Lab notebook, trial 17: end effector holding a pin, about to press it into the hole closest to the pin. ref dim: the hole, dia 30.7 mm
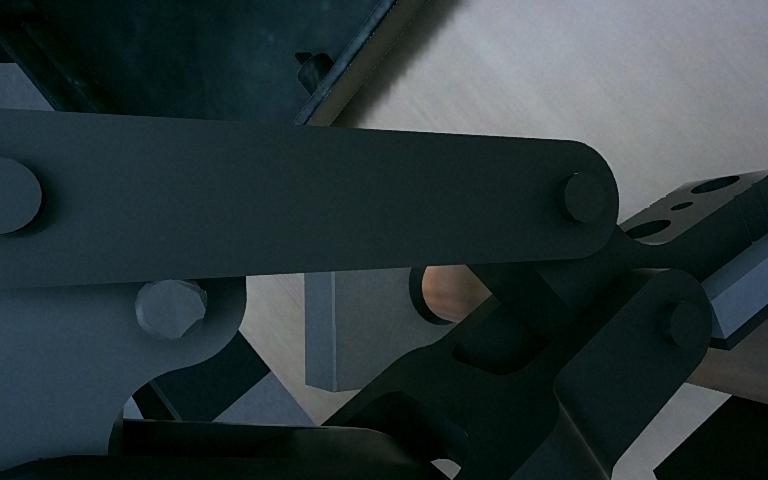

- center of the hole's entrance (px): (440, 286)
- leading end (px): (451, 285)
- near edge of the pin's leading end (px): (420, 287)
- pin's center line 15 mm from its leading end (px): (471, 287)
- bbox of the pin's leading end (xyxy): [420, 251, 481, 319]
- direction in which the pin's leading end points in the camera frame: [-0.33, 0.03, 0.94]
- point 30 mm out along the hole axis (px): (494, 280)
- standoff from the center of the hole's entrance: 4.7 mm
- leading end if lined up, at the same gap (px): (448, 285)
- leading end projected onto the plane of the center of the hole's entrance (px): (444, 286)

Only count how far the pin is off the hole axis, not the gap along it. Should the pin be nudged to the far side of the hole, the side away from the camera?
No

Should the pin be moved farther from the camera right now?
No

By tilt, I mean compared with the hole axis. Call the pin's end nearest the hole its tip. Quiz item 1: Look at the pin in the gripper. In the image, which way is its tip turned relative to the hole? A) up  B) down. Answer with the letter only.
A

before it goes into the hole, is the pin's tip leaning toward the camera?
no
